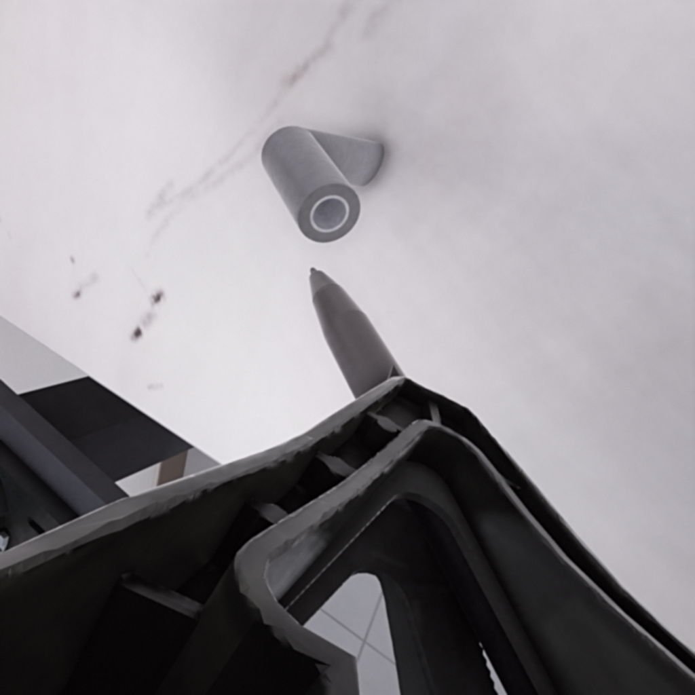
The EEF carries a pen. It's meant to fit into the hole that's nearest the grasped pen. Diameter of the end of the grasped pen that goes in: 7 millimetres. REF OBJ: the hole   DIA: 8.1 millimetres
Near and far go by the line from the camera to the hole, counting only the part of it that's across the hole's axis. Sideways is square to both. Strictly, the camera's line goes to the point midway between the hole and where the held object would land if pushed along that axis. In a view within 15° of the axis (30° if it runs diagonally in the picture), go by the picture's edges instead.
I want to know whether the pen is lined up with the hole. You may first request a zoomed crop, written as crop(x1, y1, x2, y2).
crop(170, 150, 430, 410)
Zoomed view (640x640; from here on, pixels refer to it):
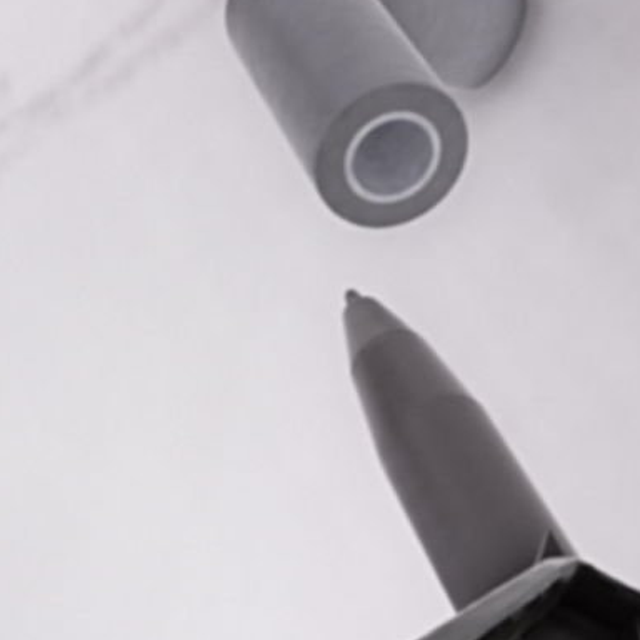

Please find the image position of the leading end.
(349, 292)

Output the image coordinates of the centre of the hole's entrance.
(393, 158)

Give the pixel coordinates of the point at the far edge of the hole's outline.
(410, 188)

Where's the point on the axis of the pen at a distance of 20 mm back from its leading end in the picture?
(427, 428)

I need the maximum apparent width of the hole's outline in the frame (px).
87

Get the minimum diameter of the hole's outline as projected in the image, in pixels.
70

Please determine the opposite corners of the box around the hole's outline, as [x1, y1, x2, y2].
[352, 118, 433, 196]

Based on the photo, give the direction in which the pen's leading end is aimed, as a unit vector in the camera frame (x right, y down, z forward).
[-0.34, -0.61, 0.71]

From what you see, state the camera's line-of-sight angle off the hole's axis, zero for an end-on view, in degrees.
37

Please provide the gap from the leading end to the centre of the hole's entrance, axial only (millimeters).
15.7

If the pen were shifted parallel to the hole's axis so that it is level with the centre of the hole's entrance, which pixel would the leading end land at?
(295, 197)

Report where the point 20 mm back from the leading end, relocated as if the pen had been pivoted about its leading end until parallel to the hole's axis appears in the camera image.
(431, 438)

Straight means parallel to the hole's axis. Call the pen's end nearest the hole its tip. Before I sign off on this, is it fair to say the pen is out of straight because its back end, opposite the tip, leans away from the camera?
No
